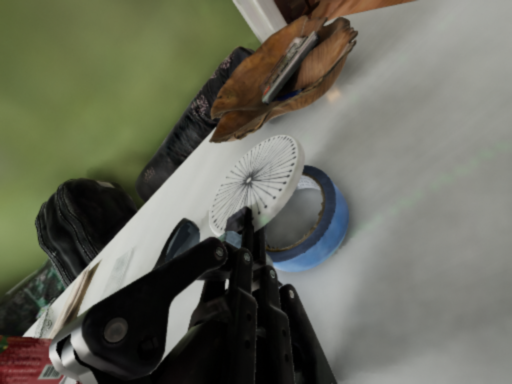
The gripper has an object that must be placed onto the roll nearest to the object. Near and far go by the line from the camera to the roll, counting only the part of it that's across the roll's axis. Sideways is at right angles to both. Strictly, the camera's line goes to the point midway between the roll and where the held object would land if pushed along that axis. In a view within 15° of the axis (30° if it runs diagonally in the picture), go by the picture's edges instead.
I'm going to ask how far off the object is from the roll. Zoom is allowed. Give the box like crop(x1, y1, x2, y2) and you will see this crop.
crop(170, 120, 390, 340)
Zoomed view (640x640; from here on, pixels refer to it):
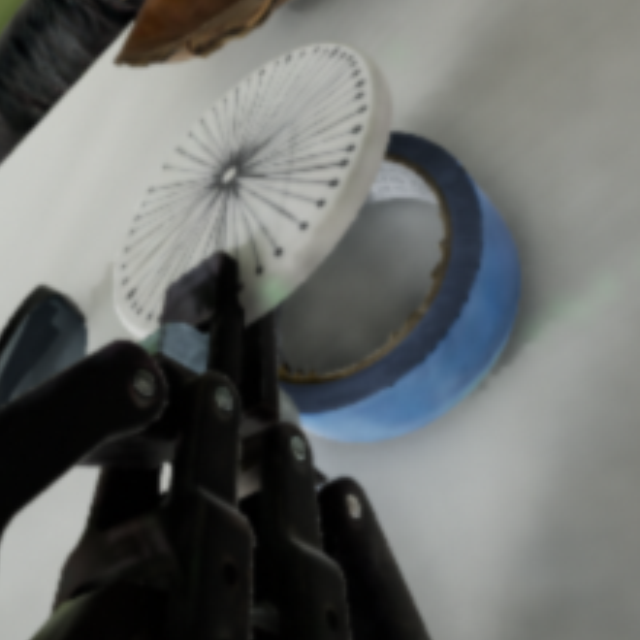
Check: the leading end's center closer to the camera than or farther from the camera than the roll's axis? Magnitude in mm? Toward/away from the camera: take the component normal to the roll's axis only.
Farther, 17.2 mm
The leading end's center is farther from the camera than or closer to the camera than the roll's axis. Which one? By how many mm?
Farther, 17.2 mm
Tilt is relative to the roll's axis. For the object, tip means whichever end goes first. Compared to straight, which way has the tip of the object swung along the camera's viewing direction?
Toward the camera
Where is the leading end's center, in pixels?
[246, 191]
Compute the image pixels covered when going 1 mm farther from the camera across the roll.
2.3
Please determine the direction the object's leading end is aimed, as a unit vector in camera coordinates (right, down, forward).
[0.67, 0.56, 0.49]
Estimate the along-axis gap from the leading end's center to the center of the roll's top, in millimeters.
26.8 mm
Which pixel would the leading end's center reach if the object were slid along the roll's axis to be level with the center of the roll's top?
[298, 234]
